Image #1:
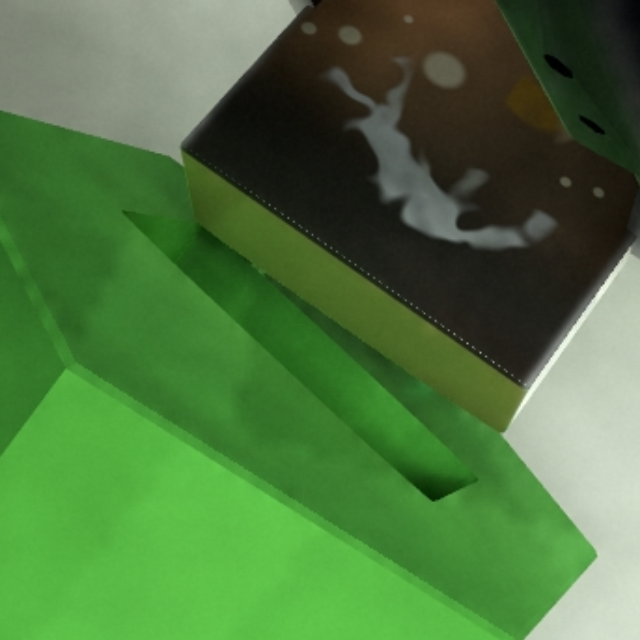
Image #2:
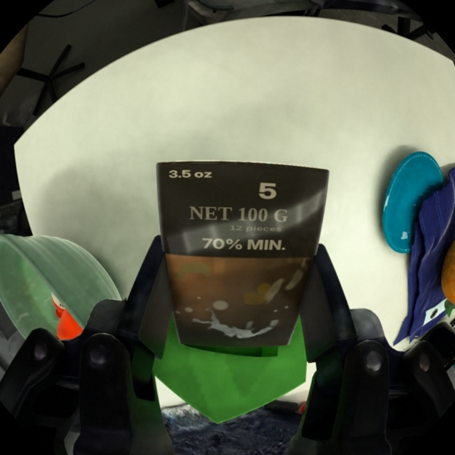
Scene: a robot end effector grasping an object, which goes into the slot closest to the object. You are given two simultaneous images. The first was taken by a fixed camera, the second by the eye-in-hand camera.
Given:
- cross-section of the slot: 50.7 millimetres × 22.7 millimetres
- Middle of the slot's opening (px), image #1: [309, 351]
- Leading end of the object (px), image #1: [349, 301]
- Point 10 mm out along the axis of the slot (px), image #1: [358, 289]
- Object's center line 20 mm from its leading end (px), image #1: [442, 185]
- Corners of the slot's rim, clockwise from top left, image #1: [115, 208], [208, 225], [482, 479], [430, 503]
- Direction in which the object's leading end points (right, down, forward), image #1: [-0.55, 0.78, -0.32]
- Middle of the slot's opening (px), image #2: [231, 333]
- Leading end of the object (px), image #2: [234, 331]
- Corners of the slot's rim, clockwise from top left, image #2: [187, 303], [279, 318], [277, 358], [178, 344]
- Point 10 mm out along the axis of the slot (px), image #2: [235, 330]
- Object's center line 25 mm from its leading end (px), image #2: [237, 291]
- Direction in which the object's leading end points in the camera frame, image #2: [-0.02, 0.94, 0.35]
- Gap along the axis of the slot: 8.2 mm
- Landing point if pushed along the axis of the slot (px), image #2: [231, 333]
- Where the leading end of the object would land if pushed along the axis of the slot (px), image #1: [308, 351]
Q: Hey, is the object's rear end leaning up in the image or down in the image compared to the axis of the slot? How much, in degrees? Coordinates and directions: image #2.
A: 31 deg up
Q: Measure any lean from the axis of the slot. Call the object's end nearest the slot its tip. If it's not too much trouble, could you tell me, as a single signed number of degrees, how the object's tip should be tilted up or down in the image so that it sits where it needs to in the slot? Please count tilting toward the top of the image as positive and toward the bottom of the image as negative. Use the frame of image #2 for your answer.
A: +31°
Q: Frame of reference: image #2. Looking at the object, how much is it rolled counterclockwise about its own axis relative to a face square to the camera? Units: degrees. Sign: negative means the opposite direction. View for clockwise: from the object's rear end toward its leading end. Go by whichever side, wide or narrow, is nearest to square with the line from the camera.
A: 4
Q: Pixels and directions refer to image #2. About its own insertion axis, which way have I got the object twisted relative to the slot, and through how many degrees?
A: Counterclockwise, through 5 degrees.
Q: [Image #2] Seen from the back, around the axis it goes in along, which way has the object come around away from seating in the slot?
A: Counterclockwise
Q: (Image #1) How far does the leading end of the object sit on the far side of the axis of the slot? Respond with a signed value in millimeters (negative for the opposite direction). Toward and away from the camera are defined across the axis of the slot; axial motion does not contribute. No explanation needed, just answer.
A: -0.1
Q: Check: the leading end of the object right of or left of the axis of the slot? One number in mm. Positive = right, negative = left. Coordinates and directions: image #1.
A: 0.0
